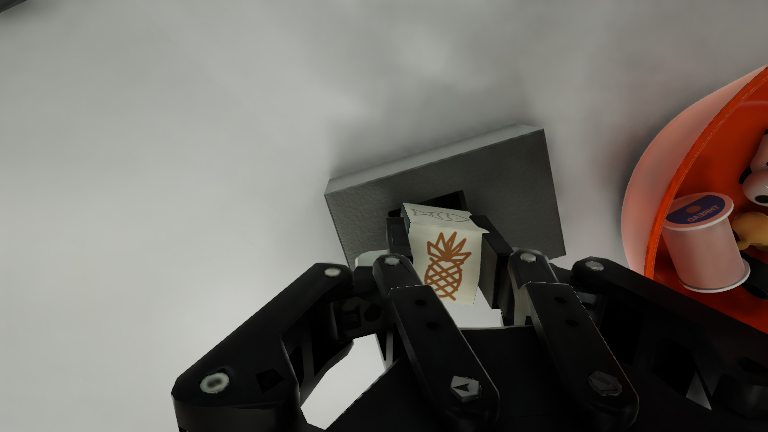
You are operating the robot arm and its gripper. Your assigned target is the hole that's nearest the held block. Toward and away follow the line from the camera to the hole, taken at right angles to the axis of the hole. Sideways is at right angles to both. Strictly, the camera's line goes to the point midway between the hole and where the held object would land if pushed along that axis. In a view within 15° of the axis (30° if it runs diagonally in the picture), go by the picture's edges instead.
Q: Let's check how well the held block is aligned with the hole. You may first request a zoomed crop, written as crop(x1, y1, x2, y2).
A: crop(340, 150, 540, 350)
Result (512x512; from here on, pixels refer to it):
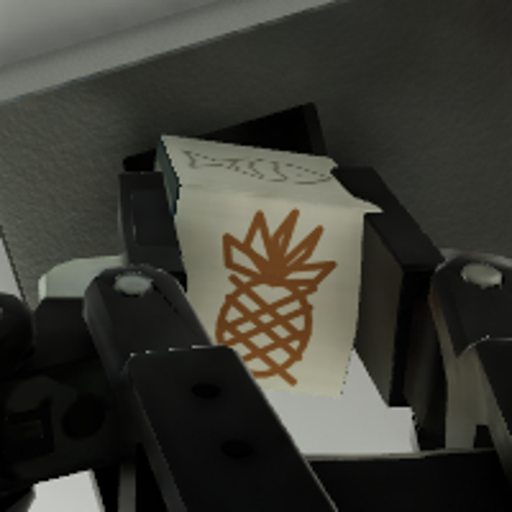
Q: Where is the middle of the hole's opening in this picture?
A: (242, 221)
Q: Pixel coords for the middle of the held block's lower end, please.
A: (230, 228)
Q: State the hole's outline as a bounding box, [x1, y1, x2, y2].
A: [119, 101, 358, 335]
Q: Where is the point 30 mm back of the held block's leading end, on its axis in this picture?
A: (263, 293)
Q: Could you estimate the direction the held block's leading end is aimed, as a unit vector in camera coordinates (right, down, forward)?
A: [-0.06, -0.26, 0.96]
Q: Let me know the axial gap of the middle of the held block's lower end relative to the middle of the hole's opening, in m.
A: 0.001 m
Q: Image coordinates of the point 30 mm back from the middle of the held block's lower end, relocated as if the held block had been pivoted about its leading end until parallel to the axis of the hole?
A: (263, 296)
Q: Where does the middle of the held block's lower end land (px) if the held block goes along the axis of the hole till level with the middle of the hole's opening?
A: (229, 226)
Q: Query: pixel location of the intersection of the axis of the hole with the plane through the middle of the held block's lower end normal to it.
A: (243, 223)
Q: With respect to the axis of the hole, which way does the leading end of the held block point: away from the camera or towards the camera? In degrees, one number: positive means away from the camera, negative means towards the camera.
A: 1
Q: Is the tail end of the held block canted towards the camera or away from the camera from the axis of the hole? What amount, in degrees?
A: Towards, 1°
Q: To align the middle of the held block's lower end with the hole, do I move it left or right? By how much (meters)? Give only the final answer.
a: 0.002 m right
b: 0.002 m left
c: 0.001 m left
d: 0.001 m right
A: a
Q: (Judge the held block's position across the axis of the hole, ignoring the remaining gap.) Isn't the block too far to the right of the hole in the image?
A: No
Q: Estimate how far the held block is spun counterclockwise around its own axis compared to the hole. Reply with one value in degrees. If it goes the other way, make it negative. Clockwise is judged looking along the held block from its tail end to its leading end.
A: -25
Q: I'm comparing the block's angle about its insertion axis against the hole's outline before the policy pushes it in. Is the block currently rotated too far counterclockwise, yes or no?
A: No.
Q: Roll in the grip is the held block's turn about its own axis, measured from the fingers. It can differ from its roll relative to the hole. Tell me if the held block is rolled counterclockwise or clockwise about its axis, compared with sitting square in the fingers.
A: Clockwise
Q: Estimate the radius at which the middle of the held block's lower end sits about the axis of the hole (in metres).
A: 0.002 m
